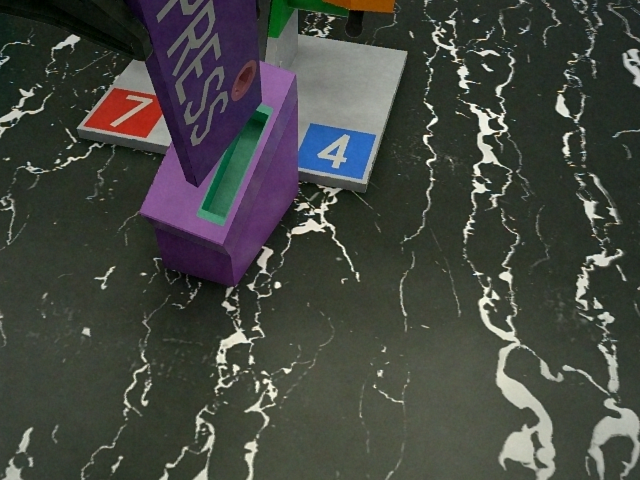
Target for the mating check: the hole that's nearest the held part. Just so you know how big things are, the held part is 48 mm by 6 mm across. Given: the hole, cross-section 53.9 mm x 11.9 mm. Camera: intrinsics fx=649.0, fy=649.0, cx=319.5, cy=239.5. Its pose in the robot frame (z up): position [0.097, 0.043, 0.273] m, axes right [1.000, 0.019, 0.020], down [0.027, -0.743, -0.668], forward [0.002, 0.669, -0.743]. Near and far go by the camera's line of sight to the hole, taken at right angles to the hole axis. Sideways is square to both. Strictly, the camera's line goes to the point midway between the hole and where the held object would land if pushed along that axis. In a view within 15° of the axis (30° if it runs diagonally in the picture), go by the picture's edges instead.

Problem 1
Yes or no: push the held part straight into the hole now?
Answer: No. Tilt the held part's rear end 5° left and 6° toward the camera, pivoting on its leading end. Twist it 10° counterclockwise, as seen from its rear end. Then guide it straight in.
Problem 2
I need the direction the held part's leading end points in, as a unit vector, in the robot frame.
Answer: [-0.04, 0.39, -0.92]
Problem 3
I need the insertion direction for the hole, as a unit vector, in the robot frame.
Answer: [0.00, 0.51, -0.86]
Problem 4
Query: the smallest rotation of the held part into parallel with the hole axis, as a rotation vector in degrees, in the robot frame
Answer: [8, -2, -1]
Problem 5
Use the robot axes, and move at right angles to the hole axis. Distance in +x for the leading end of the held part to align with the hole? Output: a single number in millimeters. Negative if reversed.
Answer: 0.1
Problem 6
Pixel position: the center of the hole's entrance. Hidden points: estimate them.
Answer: [235, 161]
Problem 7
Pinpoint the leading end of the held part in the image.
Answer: [225, 140]
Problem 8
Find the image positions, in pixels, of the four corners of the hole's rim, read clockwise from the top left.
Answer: [245, 106], [269, 115], [224, 218], [201, 208]
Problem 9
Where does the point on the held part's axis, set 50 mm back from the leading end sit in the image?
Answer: [212, 71]
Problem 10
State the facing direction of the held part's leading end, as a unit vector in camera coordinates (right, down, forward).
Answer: [-0.05, 0.33, 0.94]
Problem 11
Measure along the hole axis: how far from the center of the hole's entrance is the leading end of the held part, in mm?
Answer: 33.6 mm
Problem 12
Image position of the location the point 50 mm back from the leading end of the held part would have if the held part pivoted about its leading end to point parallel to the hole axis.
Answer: [204, 89]
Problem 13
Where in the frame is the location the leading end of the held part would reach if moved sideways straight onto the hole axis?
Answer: [225, 136]
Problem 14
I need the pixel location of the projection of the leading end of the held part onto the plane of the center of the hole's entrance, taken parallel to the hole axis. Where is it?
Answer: [235, 165]
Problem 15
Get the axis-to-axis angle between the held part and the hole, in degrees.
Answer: 8°
